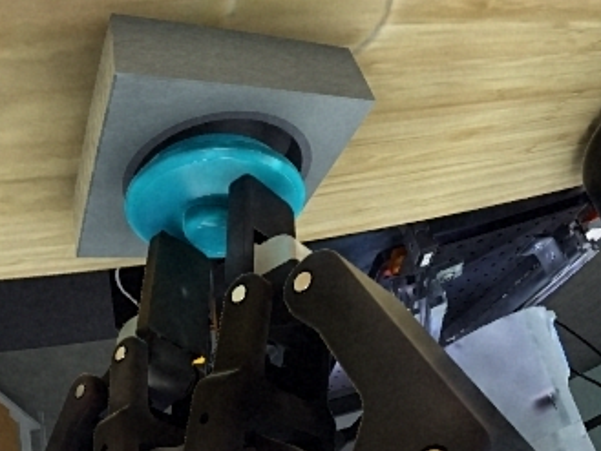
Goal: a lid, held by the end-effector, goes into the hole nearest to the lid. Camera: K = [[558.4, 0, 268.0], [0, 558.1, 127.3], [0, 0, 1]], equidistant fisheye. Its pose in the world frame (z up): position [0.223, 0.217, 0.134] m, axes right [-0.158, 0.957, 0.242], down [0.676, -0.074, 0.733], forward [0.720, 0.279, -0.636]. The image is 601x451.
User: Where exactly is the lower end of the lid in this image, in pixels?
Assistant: x=212, y=183
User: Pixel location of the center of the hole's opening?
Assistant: x=218, y=179
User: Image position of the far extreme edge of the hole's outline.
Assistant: x=228, y=224
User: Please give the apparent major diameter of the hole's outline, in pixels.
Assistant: 174
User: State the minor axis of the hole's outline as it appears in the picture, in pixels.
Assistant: 103
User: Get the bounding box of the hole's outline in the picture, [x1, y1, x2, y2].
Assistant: [132, 118, 301, 227]
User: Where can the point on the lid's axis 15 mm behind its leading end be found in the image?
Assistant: x=217, y=222
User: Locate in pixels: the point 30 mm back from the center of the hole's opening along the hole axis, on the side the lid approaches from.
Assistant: x=237, y=258
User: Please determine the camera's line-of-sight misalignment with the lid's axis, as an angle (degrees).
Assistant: 51.4
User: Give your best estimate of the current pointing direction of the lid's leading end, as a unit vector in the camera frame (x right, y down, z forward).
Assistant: [-0.16, -0.71, 0.69]
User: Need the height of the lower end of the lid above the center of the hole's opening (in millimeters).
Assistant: 3
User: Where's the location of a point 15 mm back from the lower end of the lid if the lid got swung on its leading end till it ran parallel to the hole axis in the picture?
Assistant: x=221, y=222
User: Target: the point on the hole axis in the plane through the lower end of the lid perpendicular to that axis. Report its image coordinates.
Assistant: x=220, y=187
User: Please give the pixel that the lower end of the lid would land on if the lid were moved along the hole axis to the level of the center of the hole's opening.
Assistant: x=210, y=175
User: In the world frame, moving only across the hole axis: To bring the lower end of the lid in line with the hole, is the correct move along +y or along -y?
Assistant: +y
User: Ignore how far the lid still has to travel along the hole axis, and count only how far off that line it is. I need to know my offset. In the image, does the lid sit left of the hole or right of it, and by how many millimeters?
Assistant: Left of it, 2 mm
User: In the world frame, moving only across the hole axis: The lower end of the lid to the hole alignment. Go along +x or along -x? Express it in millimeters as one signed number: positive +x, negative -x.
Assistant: +3
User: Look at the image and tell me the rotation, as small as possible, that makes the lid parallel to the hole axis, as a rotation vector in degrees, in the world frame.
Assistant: [-5, 2, 0]
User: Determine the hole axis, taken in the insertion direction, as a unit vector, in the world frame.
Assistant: [0.00, 0.00, -1.00]
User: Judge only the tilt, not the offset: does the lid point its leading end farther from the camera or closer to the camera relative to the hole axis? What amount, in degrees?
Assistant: 3.3 deg farther
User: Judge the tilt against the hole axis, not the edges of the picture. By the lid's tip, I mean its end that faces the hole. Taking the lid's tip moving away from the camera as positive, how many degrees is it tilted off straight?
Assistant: 3.3°
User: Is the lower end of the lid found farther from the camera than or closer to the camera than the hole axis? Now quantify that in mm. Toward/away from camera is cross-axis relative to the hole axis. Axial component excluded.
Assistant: 3 mm closer
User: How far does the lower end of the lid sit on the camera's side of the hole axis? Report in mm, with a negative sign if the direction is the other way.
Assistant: +3
